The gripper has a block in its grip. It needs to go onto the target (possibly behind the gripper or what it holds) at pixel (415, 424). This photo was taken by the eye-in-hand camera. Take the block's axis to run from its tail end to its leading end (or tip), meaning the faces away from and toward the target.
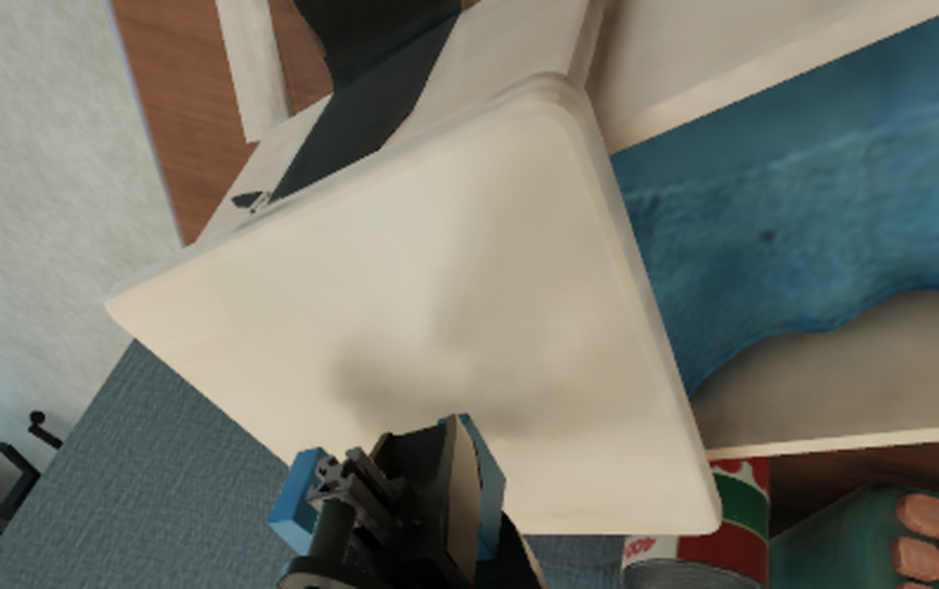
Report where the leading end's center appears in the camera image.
[398, 464]
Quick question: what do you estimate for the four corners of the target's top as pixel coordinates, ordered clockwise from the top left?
[93, 306], [563, 83], [726, 539], [367, 533]
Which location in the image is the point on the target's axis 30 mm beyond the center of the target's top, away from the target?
[386, 506]
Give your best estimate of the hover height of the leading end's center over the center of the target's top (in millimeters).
15
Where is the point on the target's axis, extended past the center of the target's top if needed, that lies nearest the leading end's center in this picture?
[401, 464]
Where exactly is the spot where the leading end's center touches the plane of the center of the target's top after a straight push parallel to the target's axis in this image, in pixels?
[412, 424]
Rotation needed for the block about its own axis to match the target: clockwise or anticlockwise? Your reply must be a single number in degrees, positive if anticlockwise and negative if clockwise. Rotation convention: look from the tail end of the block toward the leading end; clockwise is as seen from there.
2
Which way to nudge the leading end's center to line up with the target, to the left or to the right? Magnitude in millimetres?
1 mm right
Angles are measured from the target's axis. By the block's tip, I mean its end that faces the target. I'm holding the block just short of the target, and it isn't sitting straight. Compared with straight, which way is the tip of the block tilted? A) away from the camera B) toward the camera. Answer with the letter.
A
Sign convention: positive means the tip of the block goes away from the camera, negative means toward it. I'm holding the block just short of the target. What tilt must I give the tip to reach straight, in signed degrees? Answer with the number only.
-11
